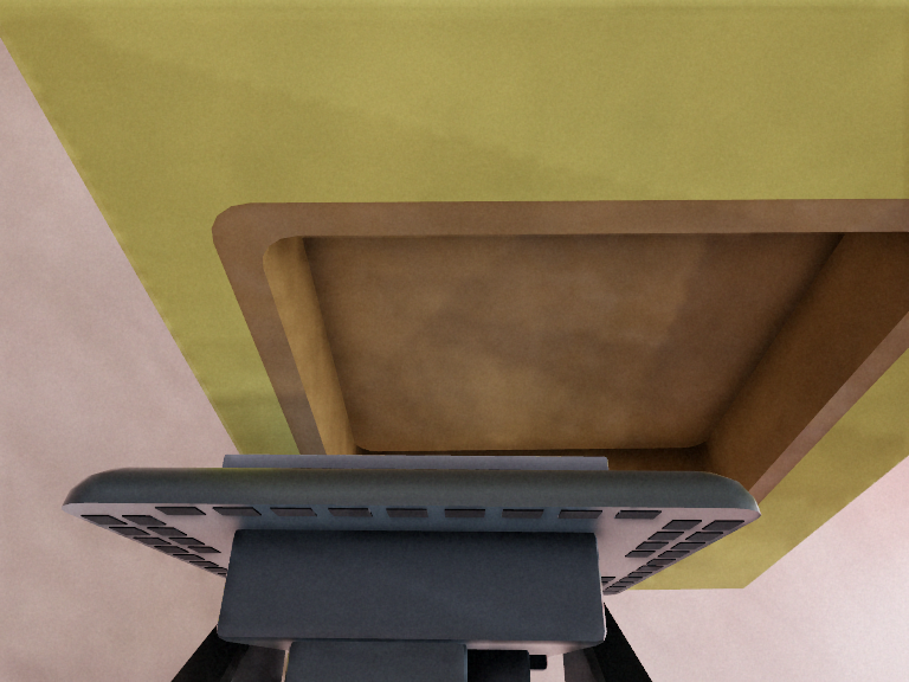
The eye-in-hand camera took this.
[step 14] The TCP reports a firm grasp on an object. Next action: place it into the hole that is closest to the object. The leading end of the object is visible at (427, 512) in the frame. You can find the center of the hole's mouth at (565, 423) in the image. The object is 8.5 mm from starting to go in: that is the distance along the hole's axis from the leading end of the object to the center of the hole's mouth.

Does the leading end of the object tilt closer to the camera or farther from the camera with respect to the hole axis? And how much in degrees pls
closer, 9°
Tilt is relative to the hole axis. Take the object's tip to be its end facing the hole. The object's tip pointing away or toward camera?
toward
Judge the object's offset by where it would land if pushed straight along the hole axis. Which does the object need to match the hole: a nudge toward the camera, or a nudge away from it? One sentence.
It needs a nudge toward the camera.
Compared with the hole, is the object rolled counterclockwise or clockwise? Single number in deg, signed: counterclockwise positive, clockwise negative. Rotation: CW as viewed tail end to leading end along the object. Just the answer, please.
1
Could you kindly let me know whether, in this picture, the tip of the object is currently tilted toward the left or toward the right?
The tip is tilted toward the right.
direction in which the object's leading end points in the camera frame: [0.01, -0.87, 0.49]
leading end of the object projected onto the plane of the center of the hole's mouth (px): (428, 468)
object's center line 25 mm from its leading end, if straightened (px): (425, 669)
